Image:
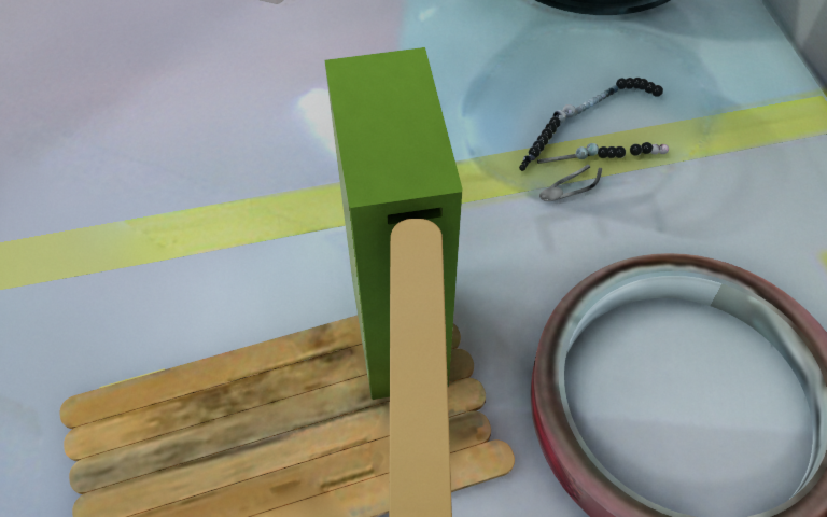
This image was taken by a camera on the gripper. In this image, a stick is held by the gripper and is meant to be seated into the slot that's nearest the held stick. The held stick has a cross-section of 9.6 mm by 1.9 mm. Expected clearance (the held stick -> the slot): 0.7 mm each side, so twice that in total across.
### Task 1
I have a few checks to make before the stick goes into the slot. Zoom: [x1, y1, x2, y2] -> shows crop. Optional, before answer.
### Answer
[230, 70, 540, 380]
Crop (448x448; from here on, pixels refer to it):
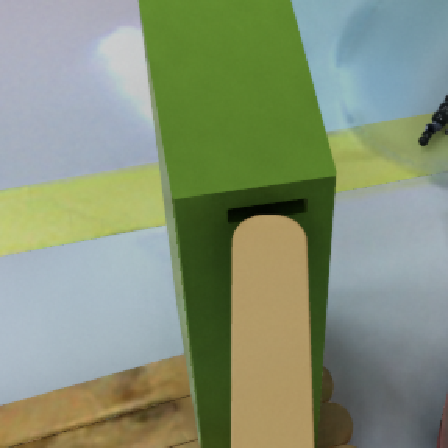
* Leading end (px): (269, 218)
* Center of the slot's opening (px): (267, 210)
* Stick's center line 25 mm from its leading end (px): (271, 388)
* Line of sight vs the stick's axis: 54.4 degrees
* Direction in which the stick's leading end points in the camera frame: [-0.01, -0.84, 0.55]
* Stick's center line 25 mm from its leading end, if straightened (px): (305, 385)
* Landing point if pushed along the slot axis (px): (263, 193)
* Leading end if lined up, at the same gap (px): (273, 235)

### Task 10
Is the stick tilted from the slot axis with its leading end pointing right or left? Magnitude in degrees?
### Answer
Right, 9.3 degrees

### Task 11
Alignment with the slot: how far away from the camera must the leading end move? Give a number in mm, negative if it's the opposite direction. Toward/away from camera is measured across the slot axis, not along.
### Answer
4

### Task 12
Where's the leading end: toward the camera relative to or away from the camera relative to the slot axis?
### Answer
Toward

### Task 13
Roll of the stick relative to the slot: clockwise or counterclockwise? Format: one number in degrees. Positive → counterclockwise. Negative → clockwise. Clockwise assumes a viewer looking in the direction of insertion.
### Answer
-1.2
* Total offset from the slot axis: 4 mm
